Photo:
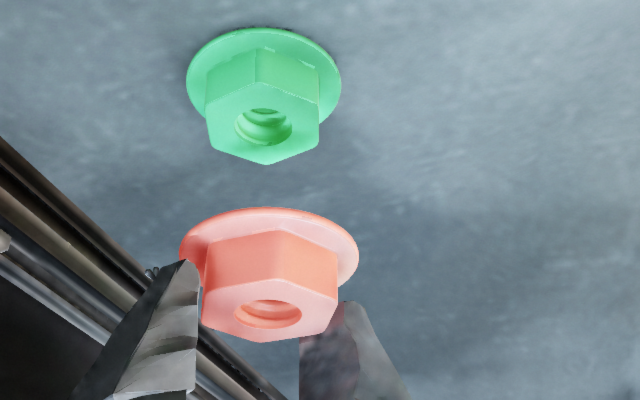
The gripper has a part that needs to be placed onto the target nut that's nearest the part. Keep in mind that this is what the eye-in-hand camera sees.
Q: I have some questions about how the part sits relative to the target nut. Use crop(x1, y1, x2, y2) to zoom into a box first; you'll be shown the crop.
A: crop(100, 20, 420, 340)
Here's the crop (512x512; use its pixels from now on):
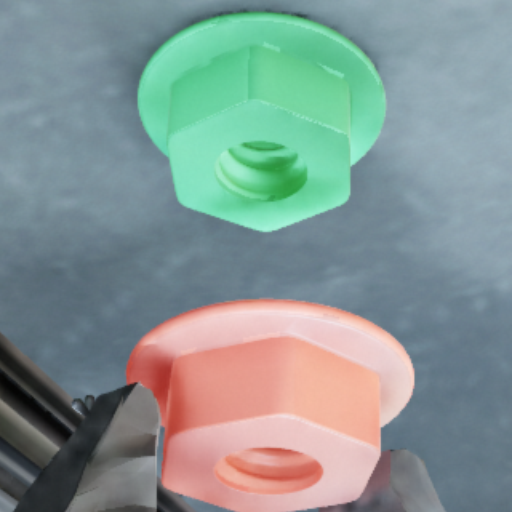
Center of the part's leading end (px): (271, 375)
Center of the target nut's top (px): (260, 173)
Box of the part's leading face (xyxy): [127, 294, 413, 440]
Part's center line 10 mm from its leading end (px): (269, 449)
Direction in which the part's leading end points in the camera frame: [-0.02, -0.82, 0.57]
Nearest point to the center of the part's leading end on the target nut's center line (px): (254, 362)
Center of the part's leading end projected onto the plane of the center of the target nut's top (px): (275, 187)
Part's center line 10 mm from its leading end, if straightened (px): (270, 449)
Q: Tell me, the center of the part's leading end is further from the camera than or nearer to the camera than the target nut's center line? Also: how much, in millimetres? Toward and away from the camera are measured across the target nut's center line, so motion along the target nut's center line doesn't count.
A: Further, 3 mm
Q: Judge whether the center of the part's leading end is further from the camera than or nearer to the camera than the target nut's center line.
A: Further
